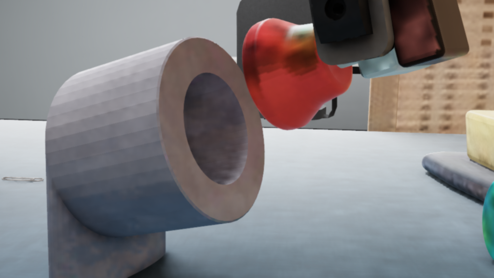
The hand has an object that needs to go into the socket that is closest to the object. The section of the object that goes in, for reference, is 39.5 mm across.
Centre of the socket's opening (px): (218, 128)
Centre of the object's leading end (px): (272, 77)
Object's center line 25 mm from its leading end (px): (334, 57)
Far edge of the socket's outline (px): (245, 120)
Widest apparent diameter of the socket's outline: 114 px
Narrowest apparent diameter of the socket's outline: 61 px
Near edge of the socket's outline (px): (186, 137)
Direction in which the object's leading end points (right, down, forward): [-0.80, 0.21, 0.56]
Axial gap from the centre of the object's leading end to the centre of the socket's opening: 20.7 mm
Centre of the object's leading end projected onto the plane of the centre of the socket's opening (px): (224, 89)
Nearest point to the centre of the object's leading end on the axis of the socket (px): (268, 117)
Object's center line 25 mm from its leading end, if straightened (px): (337, 60)
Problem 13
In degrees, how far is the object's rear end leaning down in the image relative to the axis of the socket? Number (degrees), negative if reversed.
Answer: -3
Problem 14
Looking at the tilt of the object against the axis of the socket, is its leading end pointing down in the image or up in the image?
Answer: Down
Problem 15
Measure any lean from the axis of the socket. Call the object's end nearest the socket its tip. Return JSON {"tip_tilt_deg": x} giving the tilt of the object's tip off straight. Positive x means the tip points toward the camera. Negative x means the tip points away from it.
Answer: {"tip_tilt_deg": -4}
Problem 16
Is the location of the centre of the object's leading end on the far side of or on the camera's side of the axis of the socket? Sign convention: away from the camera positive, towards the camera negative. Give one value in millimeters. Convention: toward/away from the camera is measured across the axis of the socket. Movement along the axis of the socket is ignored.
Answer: 10.7
